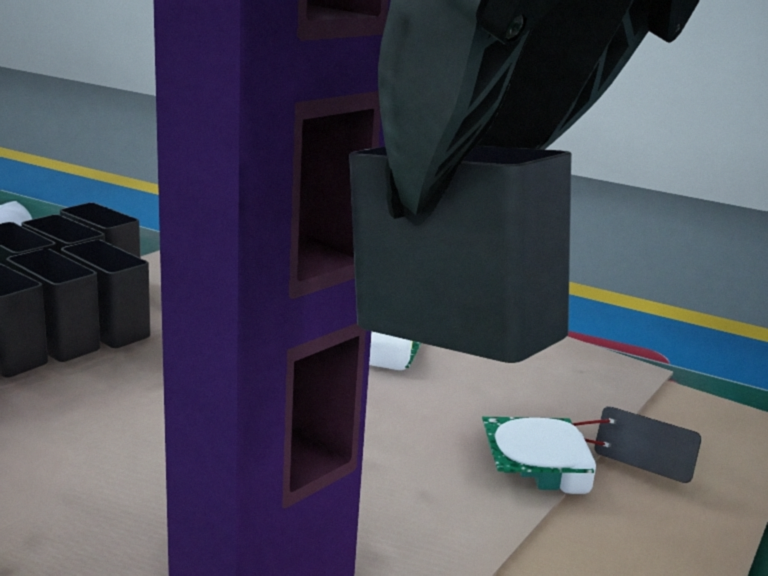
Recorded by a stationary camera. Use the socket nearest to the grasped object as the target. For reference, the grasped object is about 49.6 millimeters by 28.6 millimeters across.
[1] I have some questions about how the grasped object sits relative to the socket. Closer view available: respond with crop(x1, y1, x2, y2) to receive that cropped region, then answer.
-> crop(170, 0, 630, 460)
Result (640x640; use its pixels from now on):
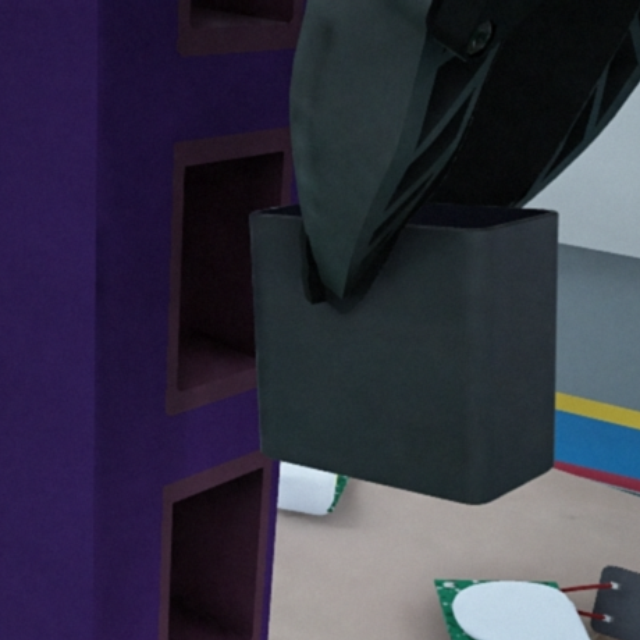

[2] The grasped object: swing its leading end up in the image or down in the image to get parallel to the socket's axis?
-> up

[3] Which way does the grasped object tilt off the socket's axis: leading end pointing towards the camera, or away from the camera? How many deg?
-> 1.9° away

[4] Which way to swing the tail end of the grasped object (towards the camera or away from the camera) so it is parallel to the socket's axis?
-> away

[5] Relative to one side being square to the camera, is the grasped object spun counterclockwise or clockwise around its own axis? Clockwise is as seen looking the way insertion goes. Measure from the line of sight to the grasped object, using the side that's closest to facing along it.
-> counterclockwise

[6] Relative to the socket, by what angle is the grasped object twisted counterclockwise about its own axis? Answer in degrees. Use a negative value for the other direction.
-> -1.4

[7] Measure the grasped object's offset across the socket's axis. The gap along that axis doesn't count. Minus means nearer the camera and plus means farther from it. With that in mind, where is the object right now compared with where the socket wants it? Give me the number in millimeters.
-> -9.3 mm

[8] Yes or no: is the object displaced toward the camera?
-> Yes
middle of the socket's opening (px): [230, 271]
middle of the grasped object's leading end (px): [293, 324]
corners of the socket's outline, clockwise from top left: [184, 166], [284, 150], [270, 362], [176, 393]
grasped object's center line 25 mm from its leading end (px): [391, 338]
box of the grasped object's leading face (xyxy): [244, 197, 337, 455]
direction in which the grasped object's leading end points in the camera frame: [-0.76, -0.15, 0.63]
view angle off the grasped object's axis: 50.1°
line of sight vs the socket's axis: 48.0°
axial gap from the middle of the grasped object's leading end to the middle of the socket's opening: 2.98 cm
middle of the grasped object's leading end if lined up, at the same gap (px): [329, 306]
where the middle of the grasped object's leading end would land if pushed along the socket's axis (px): [194, 287]
